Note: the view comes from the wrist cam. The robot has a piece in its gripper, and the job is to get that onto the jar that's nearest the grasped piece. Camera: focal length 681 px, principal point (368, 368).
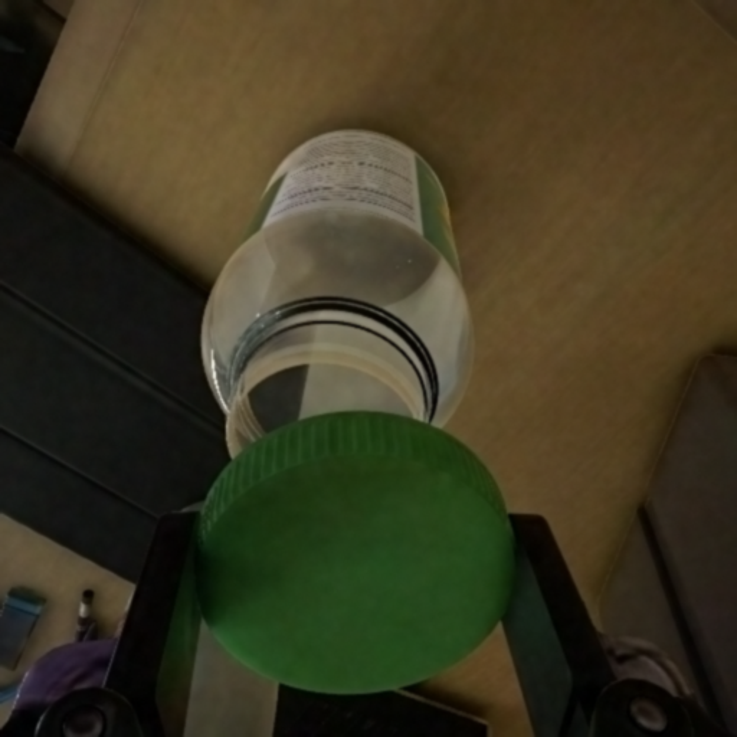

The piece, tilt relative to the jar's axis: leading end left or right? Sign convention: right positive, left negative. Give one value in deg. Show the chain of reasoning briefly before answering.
Leading end at (354, 542)
10 mm back along its center line: (357, 580)
If it were straight, that would be at (352, 583)
The difference has a component of 4.5 px right
At about 5.52 px/mm, that's 4.5 / 5.52 = 0.8 mm
Its rear end leans asin(0.8 / 10) = 5° that way, so its leading end points left
Answer: -5

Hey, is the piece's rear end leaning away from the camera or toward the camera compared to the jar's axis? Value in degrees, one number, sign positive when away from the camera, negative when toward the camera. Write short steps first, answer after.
If it were straight, the piece would be seen about 46° from end-on
It's seen about 42° from end-on
Its rear end leans 46 - 42 = 4° toward the camera, so its leading end points away from the camera
Answer: -4

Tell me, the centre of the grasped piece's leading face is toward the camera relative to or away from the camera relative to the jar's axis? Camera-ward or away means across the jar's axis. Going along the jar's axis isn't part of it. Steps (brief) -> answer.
Leading end at (354, 542), jar at (325, 444)
Gap along the axis ≈ 33.9 mm
Pushed straight on, it lands at (361, 435)
Its miss has a component of 11.6 px toward the camera
Scale that way ≈ 3.34 px/mm
Offset = 11.6 / 3.34 = 3.5 mm
Answer: Toward
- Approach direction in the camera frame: [0.03, -0.53, 0.85]
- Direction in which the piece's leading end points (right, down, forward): [-0.06, -0.46, 0.89]
